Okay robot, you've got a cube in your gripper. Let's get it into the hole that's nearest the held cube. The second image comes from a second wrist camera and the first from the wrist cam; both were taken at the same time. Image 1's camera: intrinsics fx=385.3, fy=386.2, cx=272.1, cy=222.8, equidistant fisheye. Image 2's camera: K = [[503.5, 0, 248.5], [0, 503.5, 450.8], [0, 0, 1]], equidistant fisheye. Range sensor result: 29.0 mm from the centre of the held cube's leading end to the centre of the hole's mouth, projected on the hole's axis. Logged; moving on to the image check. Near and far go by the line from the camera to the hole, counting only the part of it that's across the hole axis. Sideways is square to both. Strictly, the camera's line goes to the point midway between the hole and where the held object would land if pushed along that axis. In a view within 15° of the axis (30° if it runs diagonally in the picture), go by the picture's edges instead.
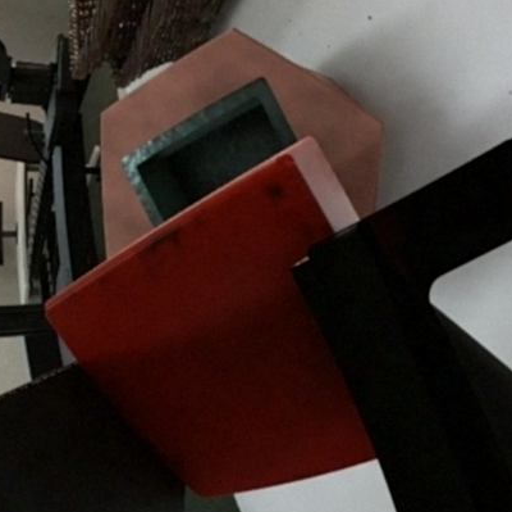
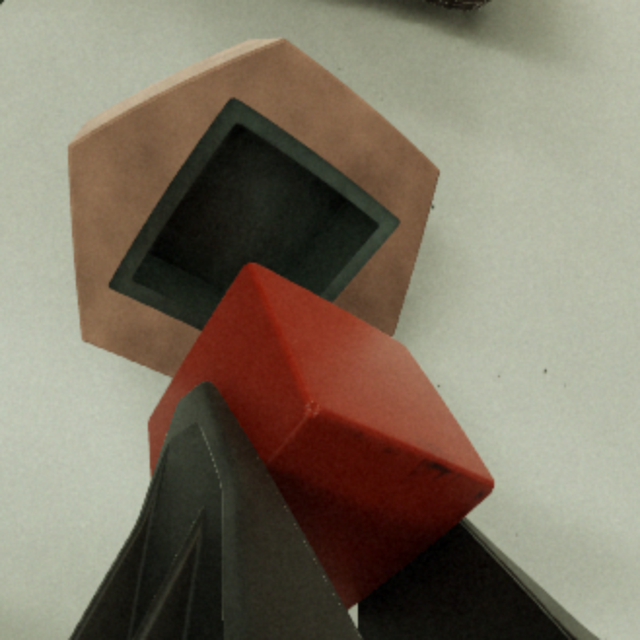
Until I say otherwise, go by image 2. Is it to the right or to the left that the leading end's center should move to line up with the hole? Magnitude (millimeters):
Right, 9.5 mm
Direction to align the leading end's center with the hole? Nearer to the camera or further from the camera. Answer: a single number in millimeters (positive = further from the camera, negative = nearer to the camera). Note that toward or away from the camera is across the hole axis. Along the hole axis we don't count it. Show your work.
Image 2: leading end at [277, 380], hole at [258, 247]
Image 1: leading end at [277, 266], hole at [226, 198]
Let g be the gap along the axis, d the offset away from image 2's camera, and s the offset to the right in image 2
s ≈ -9.5 mm
In image 2 it looks 32.0 mm out along the axis: 0.43 g + 0.9 d + 0.07 s = 32.0
In image 1 it looks 0.1 mm out along the axis: 0.33 g - 0.69 d - 0.64 s = 0.1
Solving: g = 28.9 mm, d = 22.5 mm
Answer: -22.5
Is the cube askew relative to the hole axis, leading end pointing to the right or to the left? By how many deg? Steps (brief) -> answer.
Leading end at [277, 380]
50 mm back along its center line: [334, 542]
If it were straight, that would be at [335, 543]
The difference has a component of 1.2 px to the left
At about 5.29 px/mm, that's 1.2 / 5.29 = 0.2 mm
Its rear end leans asin(0.2 / 50) = 0° that way
Answer: 0 deg
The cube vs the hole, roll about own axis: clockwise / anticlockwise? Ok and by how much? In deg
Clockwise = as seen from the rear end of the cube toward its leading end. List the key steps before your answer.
Across its leading end, its midline runs from [227, 446] to [335, 304]
Matched to the hole, that would run from [222, 444] to [340, 307]
So it's rolled about 4° anticlockwise
Answer: Anticlockwise, 4 deg
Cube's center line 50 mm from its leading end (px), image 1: [228, 387]
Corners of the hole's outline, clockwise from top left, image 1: [134, 166], [257, 95], [327, 234], [201, 289]
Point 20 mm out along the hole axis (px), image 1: [208, 212]
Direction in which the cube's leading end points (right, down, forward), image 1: [0.16, -0.26, 0.95]
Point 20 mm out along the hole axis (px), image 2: [274, 278]
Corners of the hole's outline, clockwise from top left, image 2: [236, 121], [380, 225], [274, 351], [130, 280]
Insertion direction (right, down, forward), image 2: [-0.18, -0.71, 0.68]
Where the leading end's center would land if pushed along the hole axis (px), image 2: [255, 322]
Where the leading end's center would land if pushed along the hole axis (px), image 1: [289, 234]
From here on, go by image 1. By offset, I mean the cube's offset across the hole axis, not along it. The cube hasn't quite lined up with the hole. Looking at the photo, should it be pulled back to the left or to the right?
It should be pulled back to the left.
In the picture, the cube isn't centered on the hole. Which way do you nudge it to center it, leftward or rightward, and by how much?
Leftward, 21.4 mm
